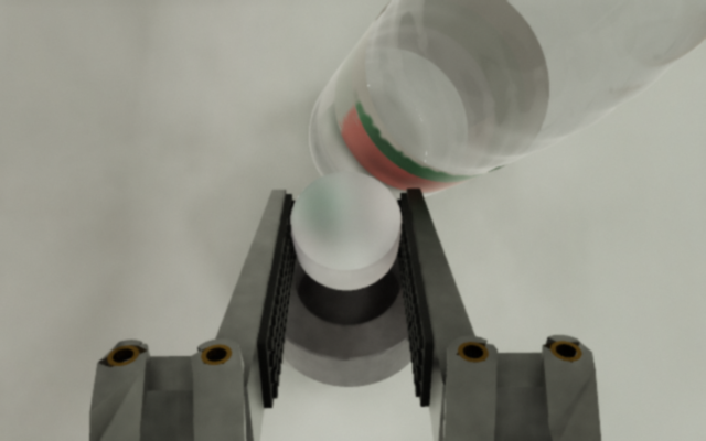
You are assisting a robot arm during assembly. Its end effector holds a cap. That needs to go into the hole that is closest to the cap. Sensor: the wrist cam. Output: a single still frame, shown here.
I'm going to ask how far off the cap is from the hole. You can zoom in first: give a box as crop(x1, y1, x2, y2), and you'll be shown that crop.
crop(260, 170, 490, 400)
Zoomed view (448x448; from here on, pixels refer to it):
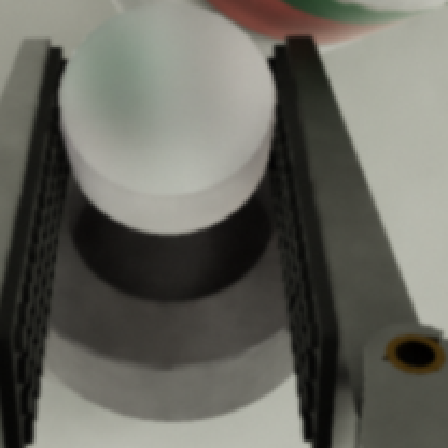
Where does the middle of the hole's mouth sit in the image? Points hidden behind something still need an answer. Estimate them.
(171, 208)
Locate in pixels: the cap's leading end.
(168, 142)
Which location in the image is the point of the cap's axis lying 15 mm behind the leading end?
(167, 104)
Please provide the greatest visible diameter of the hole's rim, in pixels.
208 px
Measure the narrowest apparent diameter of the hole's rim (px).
177 px
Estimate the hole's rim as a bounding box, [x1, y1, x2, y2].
[67, 124, 274, 301]
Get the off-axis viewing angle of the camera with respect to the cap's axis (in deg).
22.6°
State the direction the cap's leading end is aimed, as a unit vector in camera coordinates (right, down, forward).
[0.00, 0.42, 0.91]
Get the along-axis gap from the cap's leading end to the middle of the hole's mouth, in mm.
18 mm
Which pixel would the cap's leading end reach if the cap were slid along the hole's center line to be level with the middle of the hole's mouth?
(171, 199)
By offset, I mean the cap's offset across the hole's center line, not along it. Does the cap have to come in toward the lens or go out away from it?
in
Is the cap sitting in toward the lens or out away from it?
out
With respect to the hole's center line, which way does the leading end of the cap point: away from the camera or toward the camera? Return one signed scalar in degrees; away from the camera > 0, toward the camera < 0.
11.7
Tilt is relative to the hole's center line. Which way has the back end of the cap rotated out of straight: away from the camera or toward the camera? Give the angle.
Toward the camera, 11.7°
